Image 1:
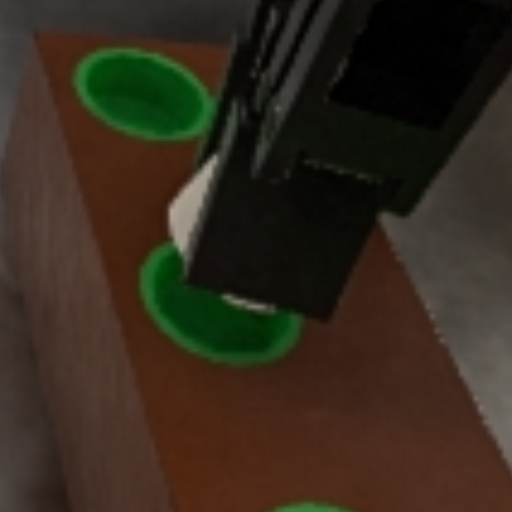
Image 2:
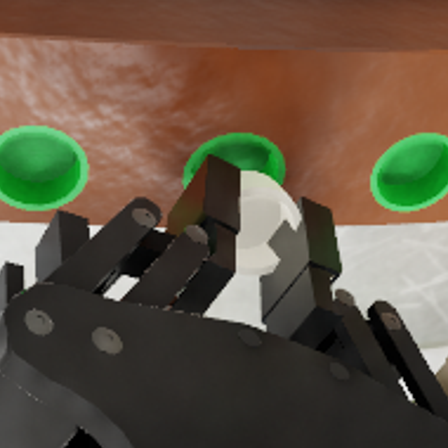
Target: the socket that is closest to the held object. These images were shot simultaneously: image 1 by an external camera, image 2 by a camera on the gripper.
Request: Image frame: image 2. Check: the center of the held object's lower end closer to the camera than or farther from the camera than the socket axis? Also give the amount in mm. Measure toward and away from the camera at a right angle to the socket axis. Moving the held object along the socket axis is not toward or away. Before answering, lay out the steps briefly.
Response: Image 2: leading end at (243, 211), socket at (234, 175)
Image 1: leading end at (223, 257), socket at (222, 297)
Let g be the gap along the axis, d the offset away from image 2's camera, and s the offset to the right in image 2
s ≈ -0.2 mm
In image 2 it looks 8.0 mm out along the axis: 0.62 g + 0.78 d = 8.0
In image 1 it looks 4.6 mm out along the axis: 0.73 g - 0.56 d - 0.39 s = 4.6
Solving: g = 8.7 mm, d = 3.3 mm
Final answer: 3.3 mm farther

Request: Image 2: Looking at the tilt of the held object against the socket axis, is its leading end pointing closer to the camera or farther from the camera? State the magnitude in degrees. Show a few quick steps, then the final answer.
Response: If it were straight, the held object would be seen about 41° from end-on
It's seen about 20° from end-on
Its rear end leans 41 - 20 = 21° closer to the camera, so its leading end points farther from the camera
Final answer: 21° farther
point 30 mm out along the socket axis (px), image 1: (303, 125)
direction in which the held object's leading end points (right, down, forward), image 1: [-0.61, 0.65, 0.45]
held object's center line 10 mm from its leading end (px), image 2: (252, 226)
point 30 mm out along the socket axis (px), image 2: (259, 268)
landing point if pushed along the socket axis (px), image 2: (236, 186)
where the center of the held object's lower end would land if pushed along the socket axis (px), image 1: (202, 302)

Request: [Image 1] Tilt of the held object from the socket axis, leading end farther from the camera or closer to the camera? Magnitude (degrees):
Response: 14° closer

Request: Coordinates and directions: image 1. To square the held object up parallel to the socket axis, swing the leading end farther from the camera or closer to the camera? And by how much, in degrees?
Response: 14° farther
